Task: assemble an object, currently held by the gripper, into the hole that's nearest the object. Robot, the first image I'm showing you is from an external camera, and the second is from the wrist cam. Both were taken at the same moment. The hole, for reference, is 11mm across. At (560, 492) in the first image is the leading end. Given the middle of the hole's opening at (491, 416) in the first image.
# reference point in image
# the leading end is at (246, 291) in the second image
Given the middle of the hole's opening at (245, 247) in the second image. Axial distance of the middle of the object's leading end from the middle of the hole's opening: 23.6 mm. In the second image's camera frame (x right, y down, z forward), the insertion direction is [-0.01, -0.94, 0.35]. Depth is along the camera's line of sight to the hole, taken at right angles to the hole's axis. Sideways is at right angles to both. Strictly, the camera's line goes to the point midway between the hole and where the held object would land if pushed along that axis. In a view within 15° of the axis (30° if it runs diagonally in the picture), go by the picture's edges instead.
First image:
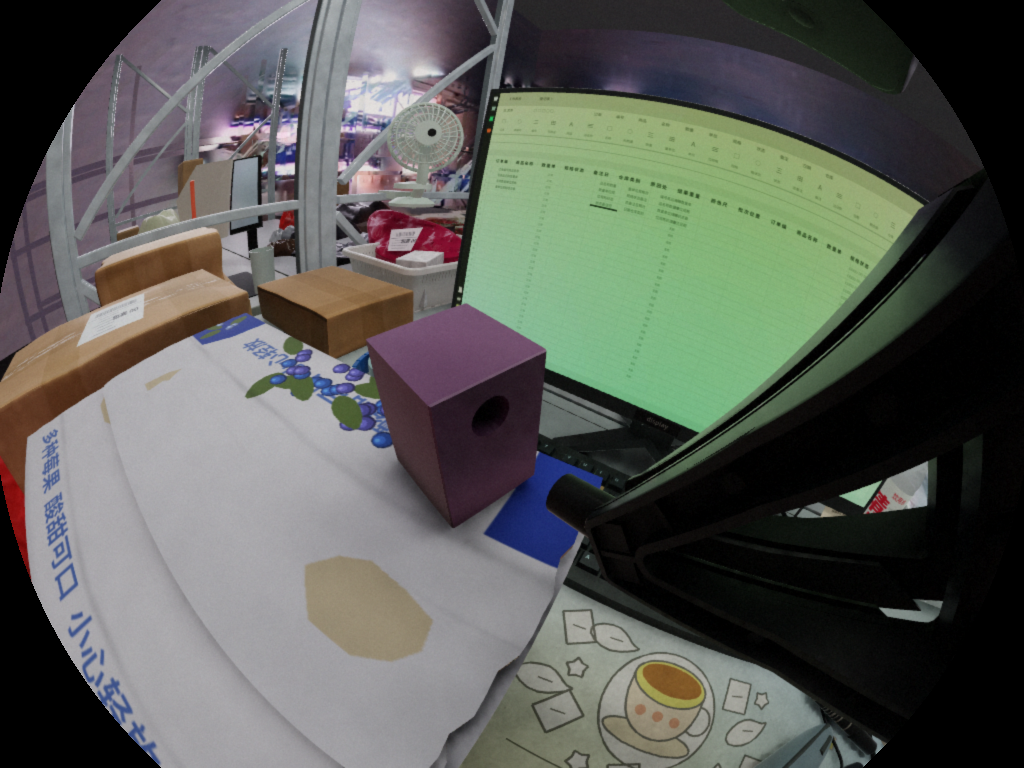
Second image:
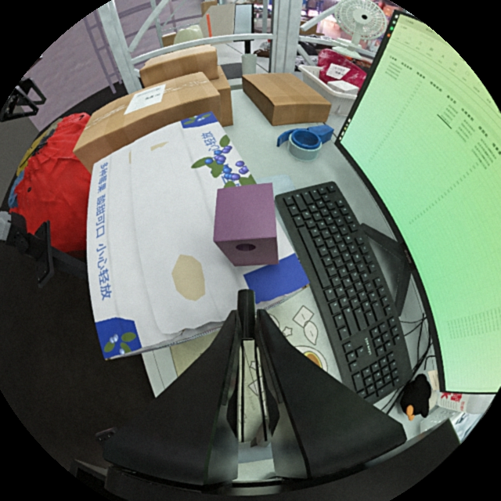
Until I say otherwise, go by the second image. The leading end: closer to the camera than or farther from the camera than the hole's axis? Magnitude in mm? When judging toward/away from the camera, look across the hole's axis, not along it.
4 mm farther

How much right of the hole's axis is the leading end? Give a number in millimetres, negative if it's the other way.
0

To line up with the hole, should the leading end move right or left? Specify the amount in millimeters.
0 mm

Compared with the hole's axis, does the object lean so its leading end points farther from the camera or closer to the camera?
Farther

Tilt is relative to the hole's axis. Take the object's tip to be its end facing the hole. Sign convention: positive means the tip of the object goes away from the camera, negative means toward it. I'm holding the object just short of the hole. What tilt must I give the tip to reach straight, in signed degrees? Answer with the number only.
-12

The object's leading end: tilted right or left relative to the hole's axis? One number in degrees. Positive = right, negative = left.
0
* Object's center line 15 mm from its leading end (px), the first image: (620, 528)
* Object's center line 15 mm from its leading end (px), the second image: (246, 319)
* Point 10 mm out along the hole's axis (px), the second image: (245, 265)
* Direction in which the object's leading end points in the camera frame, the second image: [-0.01, -0.84, 0.54]
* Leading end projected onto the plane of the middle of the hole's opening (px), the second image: (245, 250)
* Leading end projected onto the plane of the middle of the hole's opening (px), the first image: (489, 430)

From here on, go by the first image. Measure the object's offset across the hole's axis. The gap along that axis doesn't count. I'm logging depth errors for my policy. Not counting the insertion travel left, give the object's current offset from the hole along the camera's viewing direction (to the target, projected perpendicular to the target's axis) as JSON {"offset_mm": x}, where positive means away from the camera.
{"offset_mm": 3}
